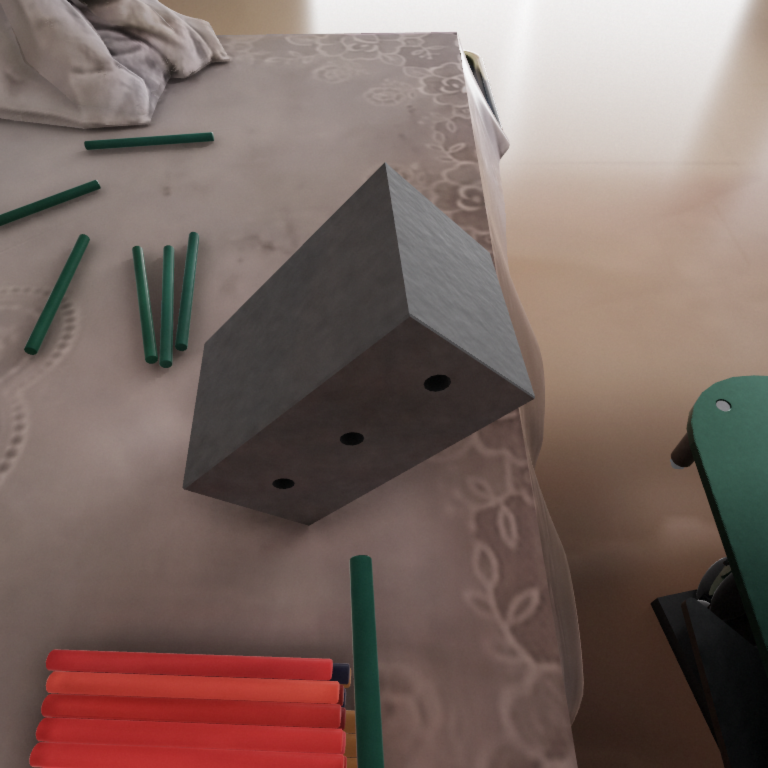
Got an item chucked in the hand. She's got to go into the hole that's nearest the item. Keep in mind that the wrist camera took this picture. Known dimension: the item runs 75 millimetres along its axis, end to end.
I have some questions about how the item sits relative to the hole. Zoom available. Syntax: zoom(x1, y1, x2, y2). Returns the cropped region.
zoom(150, 350, 510, 710)
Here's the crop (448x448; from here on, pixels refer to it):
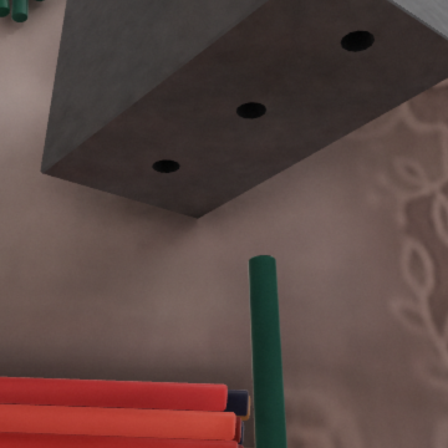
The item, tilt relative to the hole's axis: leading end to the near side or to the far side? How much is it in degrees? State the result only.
5.0° to the near side
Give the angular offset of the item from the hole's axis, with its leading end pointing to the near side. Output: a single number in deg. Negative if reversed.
5.0
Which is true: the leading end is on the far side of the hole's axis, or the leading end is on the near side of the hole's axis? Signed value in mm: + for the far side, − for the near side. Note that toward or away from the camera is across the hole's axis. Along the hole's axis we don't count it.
0.2
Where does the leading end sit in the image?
(261, 258)
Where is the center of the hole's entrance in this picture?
(251, 110)
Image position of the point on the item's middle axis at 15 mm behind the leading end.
(266, 348)
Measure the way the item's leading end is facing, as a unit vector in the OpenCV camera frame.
[-0.07, -0.84, 0.54]
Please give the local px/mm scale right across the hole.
4.8
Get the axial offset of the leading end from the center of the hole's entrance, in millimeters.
31.2
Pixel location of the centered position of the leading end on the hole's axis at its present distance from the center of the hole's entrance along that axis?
(259, 258)
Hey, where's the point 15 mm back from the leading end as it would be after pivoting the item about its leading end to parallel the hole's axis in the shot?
(267, 346)
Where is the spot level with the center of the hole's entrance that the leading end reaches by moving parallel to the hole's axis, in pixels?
(253, 111)
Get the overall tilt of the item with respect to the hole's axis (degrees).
5.0
